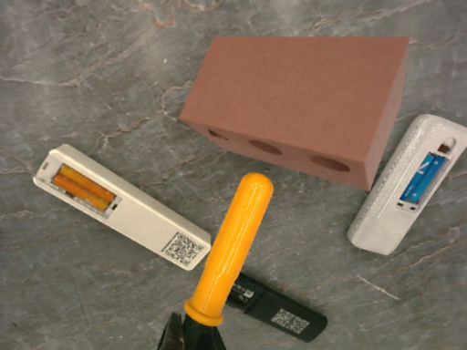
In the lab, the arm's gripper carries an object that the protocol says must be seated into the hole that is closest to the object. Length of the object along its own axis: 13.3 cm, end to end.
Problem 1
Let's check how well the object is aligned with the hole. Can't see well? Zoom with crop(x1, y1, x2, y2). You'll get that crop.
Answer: crop(160, 120, 350, 310)
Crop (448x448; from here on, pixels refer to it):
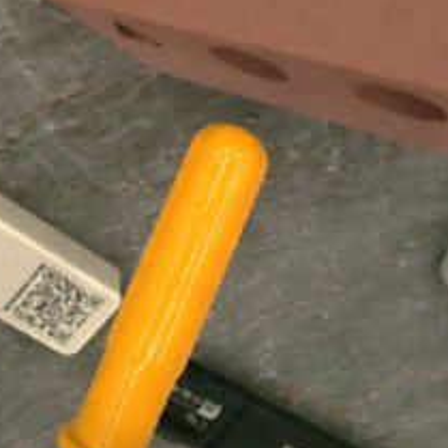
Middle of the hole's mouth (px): [248, 64]
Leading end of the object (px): [240, 128]
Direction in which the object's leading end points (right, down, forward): [0.40, -0.91, 0.10]
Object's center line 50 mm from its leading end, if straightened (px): [152, 353]
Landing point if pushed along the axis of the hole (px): [262, 72]

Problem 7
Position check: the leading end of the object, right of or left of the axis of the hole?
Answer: Right

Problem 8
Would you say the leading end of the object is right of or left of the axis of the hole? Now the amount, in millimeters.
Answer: Right, 3 mm

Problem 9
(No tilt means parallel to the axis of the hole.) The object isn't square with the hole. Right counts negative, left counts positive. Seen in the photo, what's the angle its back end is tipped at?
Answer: 1.6°

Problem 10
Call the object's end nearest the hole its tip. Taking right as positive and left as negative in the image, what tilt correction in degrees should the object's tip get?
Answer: -1.6°

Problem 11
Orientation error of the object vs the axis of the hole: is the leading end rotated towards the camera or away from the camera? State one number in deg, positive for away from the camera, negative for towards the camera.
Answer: 1.1
